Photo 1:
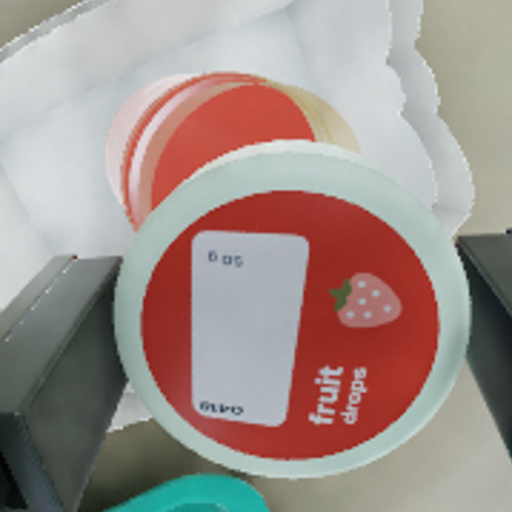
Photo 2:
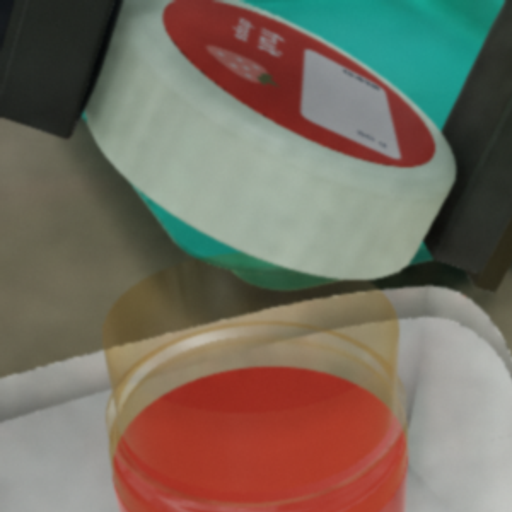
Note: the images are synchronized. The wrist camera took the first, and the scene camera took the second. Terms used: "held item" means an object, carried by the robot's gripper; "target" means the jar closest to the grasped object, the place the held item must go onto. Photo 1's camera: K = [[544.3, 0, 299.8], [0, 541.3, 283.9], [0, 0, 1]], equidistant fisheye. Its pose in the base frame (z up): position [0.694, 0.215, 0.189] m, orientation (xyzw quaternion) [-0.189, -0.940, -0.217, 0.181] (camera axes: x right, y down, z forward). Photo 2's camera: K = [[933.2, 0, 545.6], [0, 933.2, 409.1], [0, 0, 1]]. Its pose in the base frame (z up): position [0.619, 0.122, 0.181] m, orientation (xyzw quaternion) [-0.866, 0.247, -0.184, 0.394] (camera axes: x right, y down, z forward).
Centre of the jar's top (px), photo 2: [256, 322]
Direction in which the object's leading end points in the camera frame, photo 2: [-0.52, 0.72, 0.46]
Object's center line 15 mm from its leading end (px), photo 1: [291, 334]
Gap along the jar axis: 20.0 mm
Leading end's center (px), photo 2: [263, 175]
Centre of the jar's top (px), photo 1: [267, 199]
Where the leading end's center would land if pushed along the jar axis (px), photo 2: [270, 279]
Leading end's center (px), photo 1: [292, 297]
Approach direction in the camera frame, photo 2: [-0.12, 0.77, 0.62]

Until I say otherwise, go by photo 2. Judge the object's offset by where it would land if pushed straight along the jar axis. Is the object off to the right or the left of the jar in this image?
The right
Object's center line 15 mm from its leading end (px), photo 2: [299, 96]

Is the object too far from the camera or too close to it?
Too far from the camera, by 13.4 mm.

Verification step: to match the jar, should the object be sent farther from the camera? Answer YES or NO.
NO
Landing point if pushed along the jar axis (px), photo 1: [252, 263]
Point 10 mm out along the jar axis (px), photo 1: [286, 209]
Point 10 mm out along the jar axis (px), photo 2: [251, 270]

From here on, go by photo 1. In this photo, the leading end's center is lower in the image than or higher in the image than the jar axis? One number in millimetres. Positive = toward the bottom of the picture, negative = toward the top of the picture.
13.3
